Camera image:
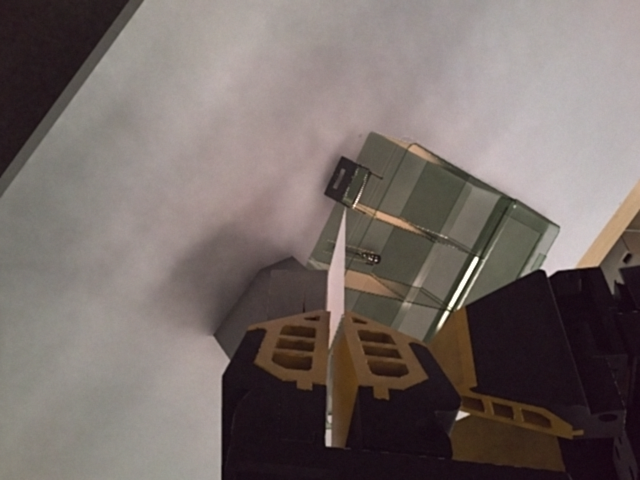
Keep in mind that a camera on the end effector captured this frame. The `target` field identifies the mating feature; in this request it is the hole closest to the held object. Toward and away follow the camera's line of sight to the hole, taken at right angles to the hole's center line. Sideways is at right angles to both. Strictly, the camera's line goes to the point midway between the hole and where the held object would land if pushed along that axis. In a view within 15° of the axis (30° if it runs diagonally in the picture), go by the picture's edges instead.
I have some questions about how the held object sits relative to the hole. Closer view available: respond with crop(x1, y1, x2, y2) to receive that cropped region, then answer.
crop(200, 200, 460, 460)
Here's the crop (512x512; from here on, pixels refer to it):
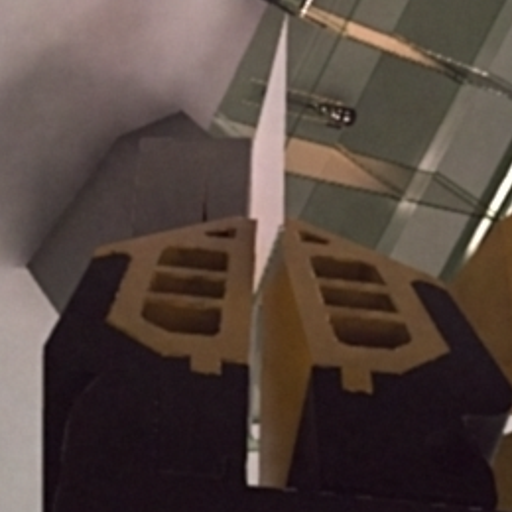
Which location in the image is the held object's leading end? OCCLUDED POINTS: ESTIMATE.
(251, 230)
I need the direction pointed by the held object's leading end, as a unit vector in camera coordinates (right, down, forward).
[-0.08, 0.45, 0.89]
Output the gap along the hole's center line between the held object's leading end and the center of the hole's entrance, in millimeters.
30.4
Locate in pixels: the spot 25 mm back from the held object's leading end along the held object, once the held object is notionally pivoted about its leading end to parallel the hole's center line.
(236, 185)
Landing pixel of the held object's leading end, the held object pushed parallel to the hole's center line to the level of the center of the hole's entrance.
(265, 275)
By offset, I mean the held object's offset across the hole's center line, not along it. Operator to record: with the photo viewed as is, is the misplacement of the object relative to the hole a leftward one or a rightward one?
Rightward
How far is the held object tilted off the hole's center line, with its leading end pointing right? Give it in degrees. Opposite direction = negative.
-10
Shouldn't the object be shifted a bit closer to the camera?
No
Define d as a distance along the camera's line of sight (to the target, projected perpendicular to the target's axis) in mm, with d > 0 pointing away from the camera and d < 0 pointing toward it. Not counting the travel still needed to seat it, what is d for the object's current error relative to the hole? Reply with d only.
-12.4
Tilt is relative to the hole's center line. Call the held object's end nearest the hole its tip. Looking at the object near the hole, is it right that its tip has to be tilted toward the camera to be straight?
Yes
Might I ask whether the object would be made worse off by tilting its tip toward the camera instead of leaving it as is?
No
